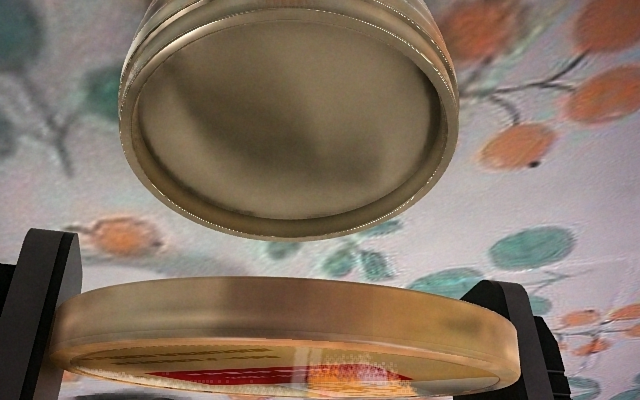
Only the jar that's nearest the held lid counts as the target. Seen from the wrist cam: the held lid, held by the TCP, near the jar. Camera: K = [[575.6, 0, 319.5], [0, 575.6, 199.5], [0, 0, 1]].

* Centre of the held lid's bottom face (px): x=289, y=335
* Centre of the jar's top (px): x=291, y=152
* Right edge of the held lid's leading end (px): x=503, y=344
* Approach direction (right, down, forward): [-0.03, -0.80, 0.60]
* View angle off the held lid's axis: 80°
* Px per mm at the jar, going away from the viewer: 3.1
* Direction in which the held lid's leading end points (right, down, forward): [0.03, -0.92, 0.40]
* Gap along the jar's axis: 41.9 mm
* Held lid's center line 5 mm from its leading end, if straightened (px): x=289, y=363
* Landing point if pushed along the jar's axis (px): x=289, y=154
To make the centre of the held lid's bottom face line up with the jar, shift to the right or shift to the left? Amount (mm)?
Right, 0.5 mm
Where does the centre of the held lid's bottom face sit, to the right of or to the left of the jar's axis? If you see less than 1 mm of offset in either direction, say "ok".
ok
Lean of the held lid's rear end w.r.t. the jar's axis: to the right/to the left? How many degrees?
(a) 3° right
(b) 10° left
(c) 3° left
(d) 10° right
c
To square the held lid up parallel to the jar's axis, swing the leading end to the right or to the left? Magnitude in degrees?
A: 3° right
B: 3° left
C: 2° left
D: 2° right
B
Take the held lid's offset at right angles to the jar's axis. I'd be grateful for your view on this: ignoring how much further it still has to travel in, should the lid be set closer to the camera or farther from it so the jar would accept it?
closer
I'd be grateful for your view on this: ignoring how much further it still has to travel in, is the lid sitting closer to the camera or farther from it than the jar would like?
farther
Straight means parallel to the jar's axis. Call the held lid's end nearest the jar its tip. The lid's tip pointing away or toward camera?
toward
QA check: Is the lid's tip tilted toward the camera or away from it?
The tip is tilted 14° toward the camera.
